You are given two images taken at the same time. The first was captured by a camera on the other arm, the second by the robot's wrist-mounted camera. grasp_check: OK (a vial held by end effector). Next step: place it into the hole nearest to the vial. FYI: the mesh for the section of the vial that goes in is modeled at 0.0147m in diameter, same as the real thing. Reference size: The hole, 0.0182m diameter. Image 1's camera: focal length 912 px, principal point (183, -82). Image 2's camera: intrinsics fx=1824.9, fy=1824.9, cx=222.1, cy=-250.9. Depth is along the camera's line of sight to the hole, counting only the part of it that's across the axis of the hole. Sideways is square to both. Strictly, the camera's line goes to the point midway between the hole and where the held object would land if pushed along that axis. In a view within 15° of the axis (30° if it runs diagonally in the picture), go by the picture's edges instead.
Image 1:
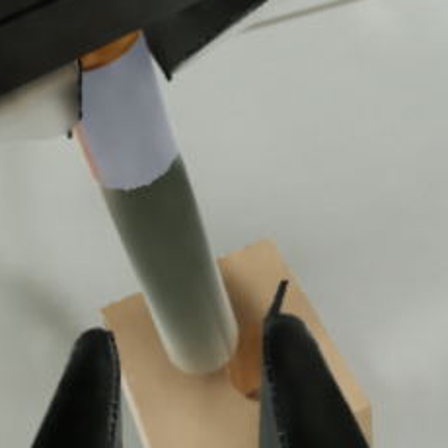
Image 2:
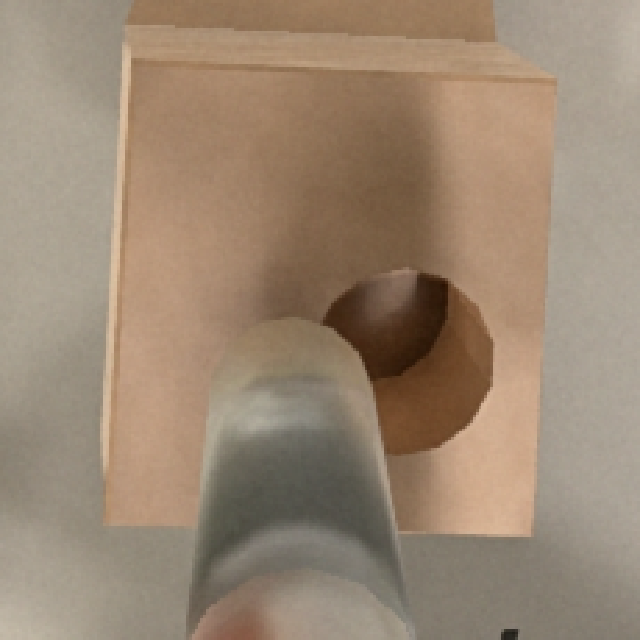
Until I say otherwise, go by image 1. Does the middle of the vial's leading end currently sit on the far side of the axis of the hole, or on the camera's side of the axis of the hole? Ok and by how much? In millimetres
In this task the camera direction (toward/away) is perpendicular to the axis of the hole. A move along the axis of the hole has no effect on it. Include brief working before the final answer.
Image 1: leading end at (202, 341), hole at (268, 360)
Image 2: leading end at (290, 396), hole at (402, 362)
Let g be the gap along the axis, d the offset away from image 1's camera, and s the offset to the right in image 1
s ≈ -12.3 mm
In image 1 it looks 4.7 mm out along the axis: 0.55 g + 0.84 d + 0.05 s = 4.7
In image 2 it looks -2.3 mm out along the axis: 0.34 g - 0.63 d + 0.7 s = -2.3
Solving: g = 13.7 mm, d = -2.6 mm
Final answer: Camera's side, 2.6 mm
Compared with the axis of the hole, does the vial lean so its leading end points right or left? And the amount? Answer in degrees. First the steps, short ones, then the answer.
Leading end at (202, 341)
50 mm back along its center line: (139, 169)
If it were straight, that would be at (167, 156)
The difference has a component of 29.0 px left
At about 6.04 px/mm, that's 29.0 / 6.04 = 4.8 mm
Its back end leans asin(4.8 / 50) = 6° that way, so its leading end points right
Final answer: Right, 6°
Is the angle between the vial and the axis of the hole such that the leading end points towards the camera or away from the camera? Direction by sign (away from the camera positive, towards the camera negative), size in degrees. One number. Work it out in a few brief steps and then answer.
If it were straight, the vial would be seen about 35° from end-on
It's seen about 34° from end-on
Its back end leans 35 - 34 = 1° towards the camera, so its leading end points away from the camera
Final answer: 1
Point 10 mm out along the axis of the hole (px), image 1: (264, 330)
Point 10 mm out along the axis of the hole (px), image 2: (421, 396)
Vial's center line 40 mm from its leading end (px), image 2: (297, 592)
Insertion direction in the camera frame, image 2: [-0.08, 0.02, 1.00]
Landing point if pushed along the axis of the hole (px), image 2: (274, 349)
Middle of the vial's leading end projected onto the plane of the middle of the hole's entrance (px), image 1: (210, 382)
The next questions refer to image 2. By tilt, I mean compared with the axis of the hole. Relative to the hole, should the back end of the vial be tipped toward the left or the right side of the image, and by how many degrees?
Toward the right side, 5 degrees
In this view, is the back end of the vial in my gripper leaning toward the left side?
Yes
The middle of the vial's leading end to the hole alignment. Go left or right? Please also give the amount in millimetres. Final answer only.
Right, 10.8 mm
